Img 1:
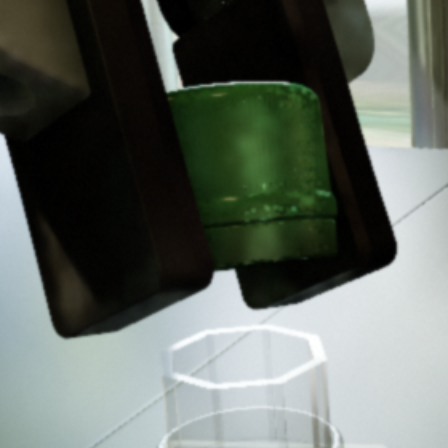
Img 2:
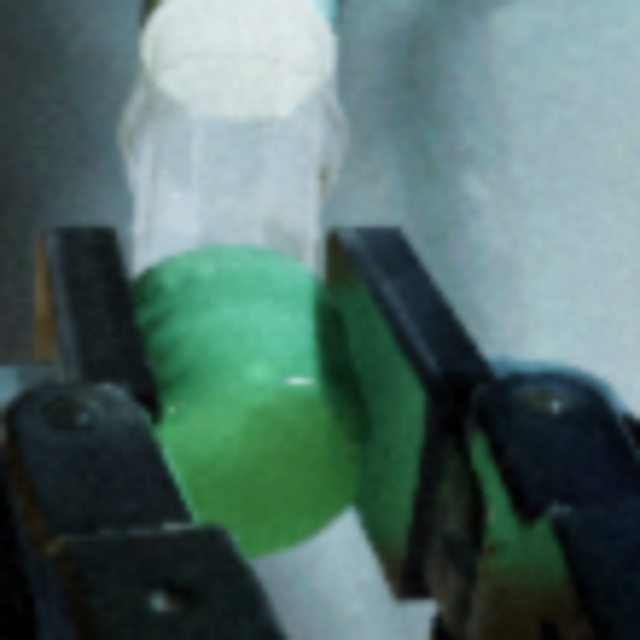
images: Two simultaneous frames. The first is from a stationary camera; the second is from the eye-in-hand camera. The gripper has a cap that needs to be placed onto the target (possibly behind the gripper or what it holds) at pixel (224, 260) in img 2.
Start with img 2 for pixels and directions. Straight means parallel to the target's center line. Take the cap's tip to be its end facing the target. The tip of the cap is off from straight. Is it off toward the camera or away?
away
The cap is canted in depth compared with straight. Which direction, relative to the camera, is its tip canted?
Away from the camera
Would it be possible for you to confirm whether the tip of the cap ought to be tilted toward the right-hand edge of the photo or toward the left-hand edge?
It ought to be tilted toward the right-hand edge.
